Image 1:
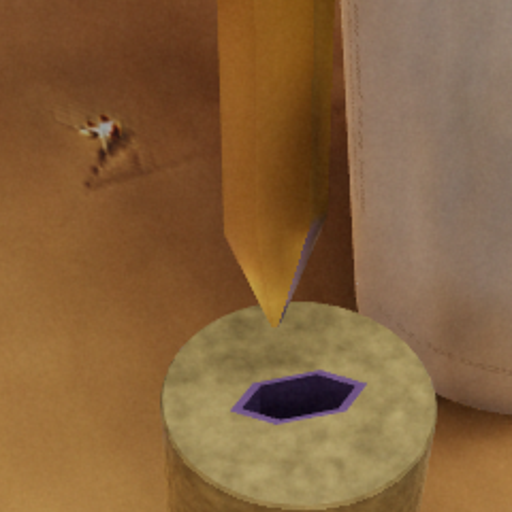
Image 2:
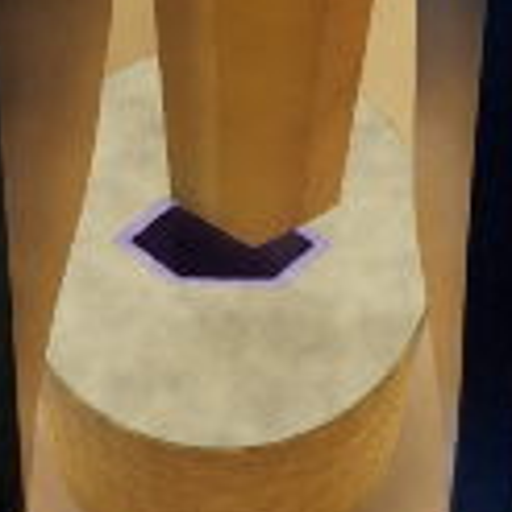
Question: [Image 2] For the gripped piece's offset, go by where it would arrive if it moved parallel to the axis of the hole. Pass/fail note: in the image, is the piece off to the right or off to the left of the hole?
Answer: Off to the right
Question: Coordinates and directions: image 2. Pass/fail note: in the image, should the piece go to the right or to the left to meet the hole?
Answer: To the left
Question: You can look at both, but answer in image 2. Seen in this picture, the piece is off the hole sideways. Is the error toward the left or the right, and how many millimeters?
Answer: Toward the right, 2.5 mm
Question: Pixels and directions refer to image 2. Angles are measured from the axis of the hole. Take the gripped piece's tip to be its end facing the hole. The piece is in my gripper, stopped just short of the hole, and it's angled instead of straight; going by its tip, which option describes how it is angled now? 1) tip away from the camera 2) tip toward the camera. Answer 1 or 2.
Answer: 1
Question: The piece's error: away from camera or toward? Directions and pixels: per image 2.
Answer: Toward the camera.
